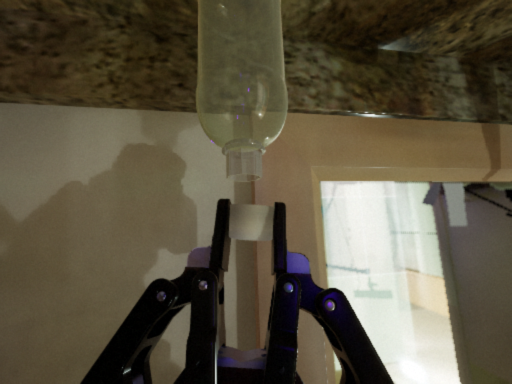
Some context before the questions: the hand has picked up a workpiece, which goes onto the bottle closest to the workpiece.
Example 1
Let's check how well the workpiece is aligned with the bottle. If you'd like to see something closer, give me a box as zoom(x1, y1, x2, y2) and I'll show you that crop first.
zoom(190, 150, 300, 260)
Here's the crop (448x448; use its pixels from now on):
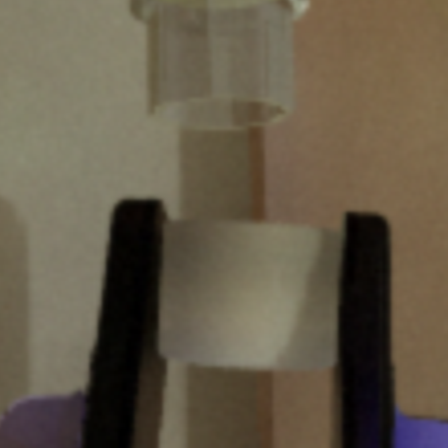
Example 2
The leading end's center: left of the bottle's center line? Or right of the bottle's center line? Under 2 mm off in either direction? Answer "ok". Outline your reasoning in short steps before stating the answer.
Leading end at (255, 229), bottle at (221, 113)
Gap along the axis ≈ 18.4 mm
Pushed straight on, it lands at (251, 108)
Its miss has a component of 29.7 px right
Scale that way ≈ 6.55 px/mm
Offset = 29.7 / 6.55 = 4.5 mm
=> Right
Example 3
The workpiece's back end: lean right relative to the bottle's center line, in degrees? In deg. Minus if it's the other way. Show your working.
Leading end at (255, 229)
10 mm back along its center line: (250, 297)
If it were straight, that would be at (257, 297)
The difference has a component of 6.4 px left
At about 6.85 px/mm, that's 6.4 / 6.85 = 0.9 mm
Its back end leans asin(0.9 / 10) = 5° that way, so its leading end points right
=> -5
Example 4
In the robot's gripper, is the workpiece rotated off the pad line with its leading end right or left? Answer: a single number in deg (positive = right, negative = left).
1
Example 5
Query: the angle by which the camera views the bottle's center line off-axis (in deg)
77°
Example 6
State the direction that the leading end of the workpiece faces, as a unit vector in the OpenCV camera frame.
[0.06, -0.99, 0.14]
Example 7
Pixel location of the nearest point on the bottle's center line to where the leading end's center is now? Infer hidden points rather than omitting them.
(224, 232)
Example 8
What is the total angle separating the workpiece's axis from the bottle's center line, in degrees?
6°
